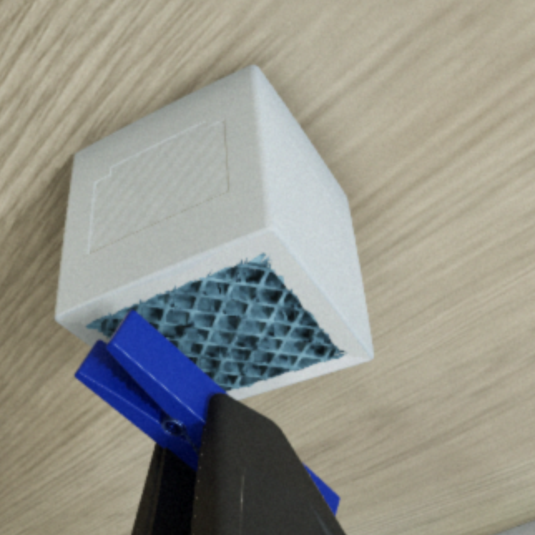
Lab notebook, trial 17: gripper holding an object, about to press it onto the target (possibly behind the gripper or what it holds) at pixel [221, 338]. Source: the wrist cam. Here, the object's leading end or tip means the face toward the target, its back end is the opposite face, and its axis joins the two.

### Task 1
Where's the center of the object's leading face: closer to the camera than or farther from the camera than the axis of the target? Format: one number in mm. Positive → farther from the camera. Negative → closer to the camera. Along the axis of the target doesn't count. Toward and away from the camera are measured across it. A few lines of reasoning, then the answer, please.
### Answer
Leading end at (225, 419), target at (221, 338)
Gap along the axis ≈ 14.7 mm
Pushed straight on, it lands at (223, 339)
Its miss has a component of 0.6 px farther from the camera
Scale that way ≈ 3.48 px/mm
Offset = 0.6 / 3.48 = 0.2 mm
=> +0.2

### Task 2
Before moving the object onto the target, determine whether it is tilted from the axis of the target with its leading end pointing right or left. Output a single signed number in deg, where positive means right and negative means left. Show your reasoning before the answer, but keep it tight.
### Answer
Leading end at (225, 419)
10 mm back along its center line: (205, 467)
If it were straight, that would be at (227, 479)
The difference has a component of 21.8 px left
At about 6.91 px/mm, that's 21.8 / 6.91 = 3.2 mm
Its back end leans asin(3.2 / 10) = 19° that way, so its leading end points right
=> +19

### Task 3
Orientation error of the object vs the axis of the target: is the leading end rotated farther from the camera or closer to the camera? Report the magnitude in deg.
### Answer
Farther, 16°
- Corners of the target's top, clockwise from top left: (48, 318), (274, 224), (378, 360), (184, 418)
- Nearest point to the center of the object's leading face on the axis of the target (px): (224, 419)
